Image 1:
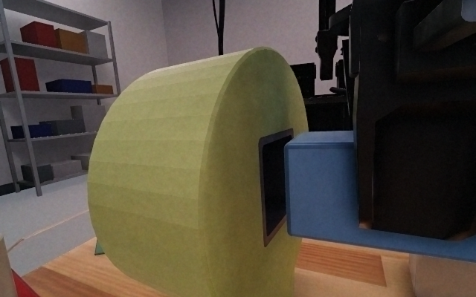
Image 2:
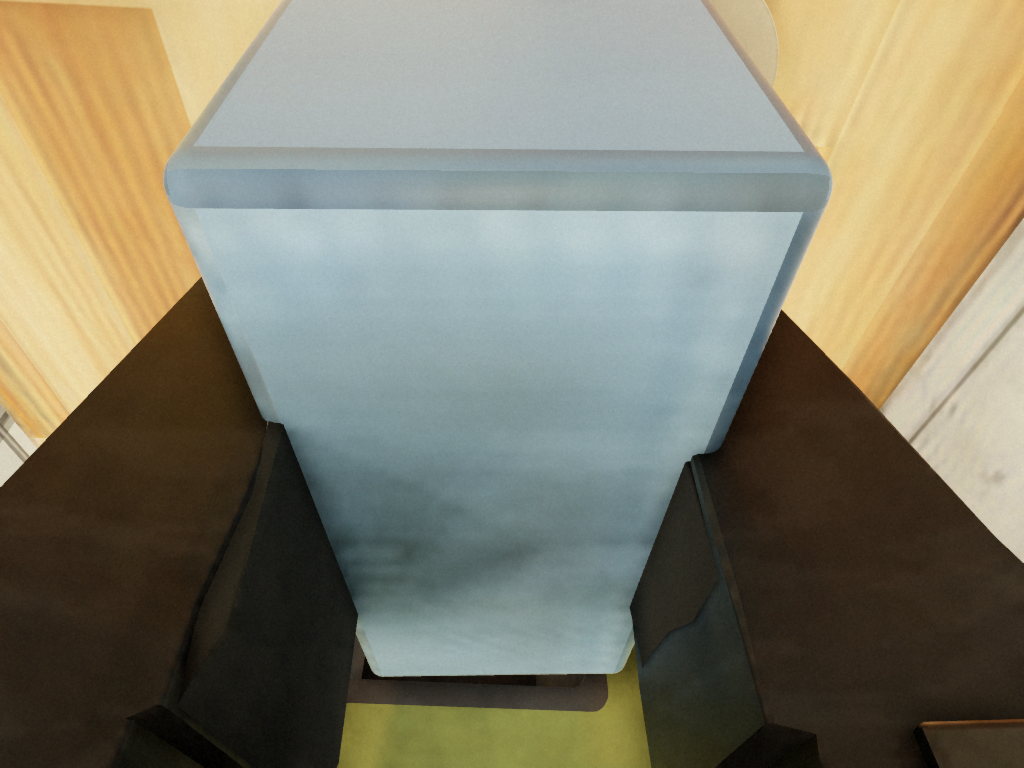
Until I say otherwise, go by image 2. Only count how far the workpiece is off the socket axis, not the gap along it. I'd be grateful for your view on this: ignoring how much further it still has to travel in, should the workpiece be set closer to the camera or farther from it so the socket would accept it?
farther
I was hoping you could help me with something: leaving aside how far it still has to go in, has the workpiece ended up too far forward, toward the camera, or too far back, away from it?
forward
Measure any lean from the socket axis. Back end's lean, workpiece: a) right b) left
b
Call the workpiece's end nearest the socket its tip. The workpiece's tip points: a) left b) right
b
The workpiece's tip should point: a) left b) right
a
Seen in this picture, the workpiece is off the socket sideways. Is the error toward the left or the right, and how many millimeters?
Toward the right, 4 mm
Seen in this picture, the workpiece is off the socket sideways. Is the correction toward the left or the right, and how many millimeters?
Toward the left, 4 mm
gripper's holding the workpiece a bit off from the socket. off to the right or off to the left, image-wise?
to the right
